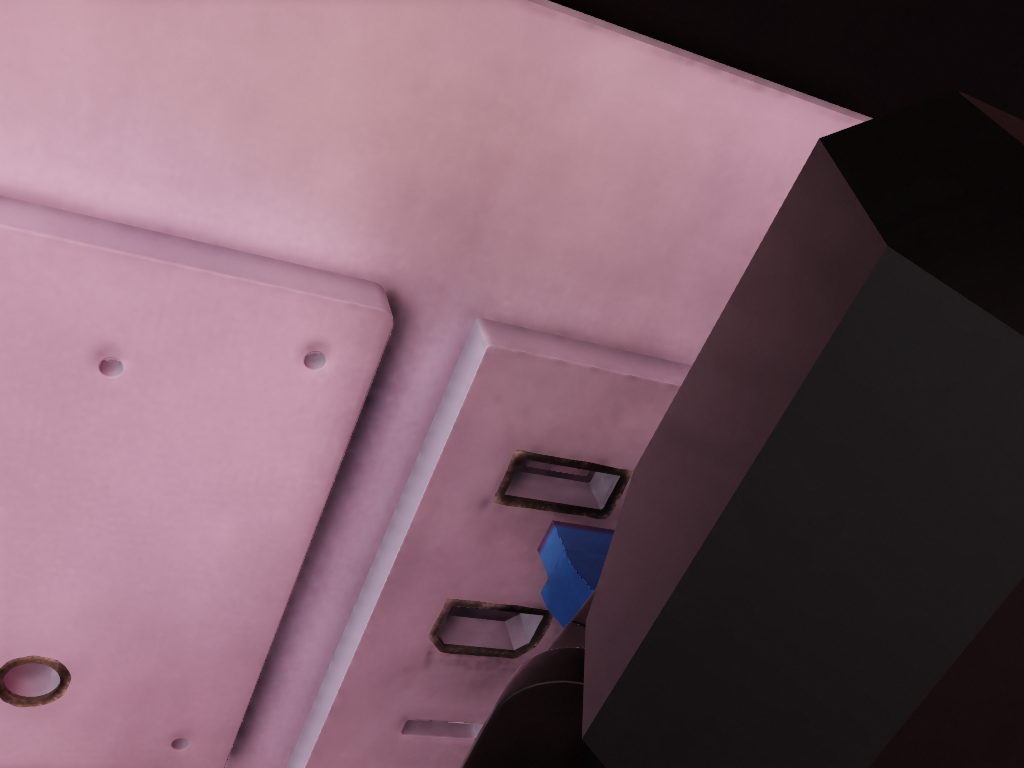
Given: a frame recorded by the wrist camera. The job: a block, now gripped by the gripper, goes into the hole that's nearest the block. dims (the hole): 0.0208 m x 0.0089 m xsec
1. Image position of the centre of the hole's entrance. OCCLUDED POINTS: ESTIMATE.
(563, 486)
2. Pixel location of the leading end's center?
(592, 542)
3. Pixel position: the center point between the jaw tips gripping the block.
(627, 596)
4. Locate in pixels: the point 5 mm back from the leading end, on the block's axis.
(602, 563)
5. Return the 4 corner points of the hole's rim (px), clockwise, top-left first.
(521, 458), (623, 475), (603, 512), (503, 497)
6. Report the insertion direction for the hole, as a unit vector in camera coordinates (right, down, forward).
[-0.25, -0.56, 0.79]
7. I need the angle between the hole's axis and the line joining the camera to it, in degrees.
43.3°
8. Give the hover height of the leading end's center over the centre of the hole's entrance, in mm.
17.4 mm
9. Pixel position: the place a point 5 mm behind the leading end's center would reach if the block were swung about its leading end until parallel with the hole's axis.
(602, 562)
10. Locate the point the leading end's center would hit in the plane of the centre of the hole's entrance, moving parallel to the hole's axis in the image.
(563, 477)
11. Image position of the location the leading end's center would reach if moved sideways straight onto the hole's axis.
(593, 551)
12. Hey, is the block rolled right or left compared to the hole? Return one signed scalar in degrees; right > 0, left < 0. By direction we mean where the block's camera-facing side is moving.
0.6
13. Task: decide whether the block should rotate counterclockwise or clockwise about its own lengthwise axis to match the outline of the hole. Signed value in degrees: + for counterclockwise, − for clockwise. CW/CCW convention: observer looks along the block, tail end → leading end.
0.6
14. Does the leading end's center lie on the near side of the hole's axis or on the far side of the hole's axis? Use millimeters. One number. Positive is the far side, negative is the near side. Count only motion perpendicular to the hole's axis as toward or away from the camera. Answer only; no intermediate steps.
-2.0
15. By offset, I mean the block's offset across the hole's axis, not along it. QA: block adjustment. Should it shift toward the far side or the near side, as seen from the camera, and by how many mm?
Far side, 2.0 mm
